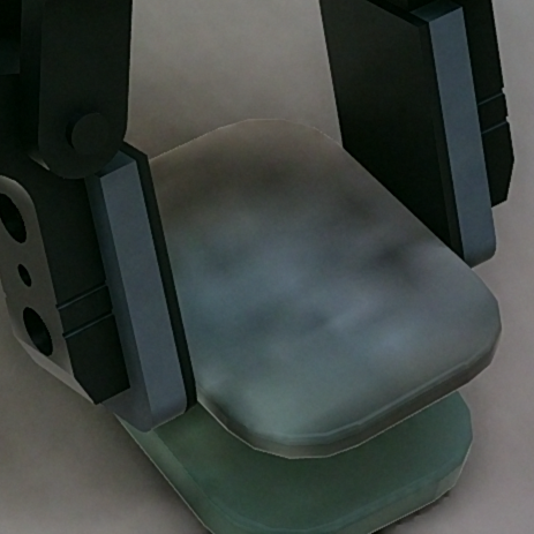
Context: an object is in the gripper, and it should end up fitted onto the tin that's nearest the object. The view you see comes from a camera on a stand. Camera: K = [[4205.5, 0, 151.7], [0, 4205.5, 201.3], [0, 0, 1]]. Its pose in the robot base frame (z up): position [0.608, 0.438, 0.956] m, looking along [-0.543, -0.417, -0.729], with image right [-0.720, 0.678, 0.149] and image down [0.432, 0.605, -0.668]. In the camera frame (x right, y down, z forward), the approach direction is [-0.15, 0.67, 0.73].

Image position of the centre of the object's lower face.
[283, 292]
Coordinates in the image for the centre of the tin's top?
[266, 355]
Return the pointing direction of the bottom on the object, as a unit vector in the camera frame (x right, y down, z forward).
[0.01, 0.72, 0.69]
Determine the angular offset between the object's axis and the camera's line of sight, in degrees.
45°
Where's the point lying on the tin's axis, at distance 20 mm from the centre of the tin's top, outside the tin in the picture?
[293, 250]
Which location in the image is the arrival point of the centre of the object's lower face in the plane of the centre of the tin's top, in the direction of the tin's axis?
[265, 359]
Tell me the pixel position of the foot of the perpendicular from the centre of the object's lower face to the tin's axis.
[283, 288]
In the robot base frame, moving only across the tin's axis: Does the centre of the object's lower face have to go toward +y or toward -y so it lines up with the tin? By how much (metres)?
0.000 m
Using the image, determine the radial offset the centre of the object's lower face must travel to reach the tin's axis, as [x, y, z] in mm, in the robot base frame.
[-0.6, -0.4, 0.0]
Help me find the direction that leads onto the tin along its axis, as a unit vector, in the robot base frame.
[0.00, 0.00, -1.00]
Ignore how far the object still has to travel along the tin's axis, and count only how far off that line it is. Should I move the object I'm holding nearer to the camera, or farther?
I should move it farther.
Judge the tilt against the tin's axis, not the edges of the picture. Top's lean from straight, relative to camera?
2° away from the camera.
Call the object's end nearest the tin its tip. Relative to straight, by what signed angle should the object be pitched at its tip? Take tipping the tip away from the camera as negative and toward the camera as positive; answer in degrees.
-2°
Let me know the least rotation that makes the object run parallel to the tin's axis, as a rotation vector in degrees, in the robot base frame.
[-9, -4, 0]
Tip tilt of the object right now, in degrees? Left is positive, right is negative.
-10°
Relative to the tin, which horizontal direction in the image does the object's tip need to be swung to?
Left
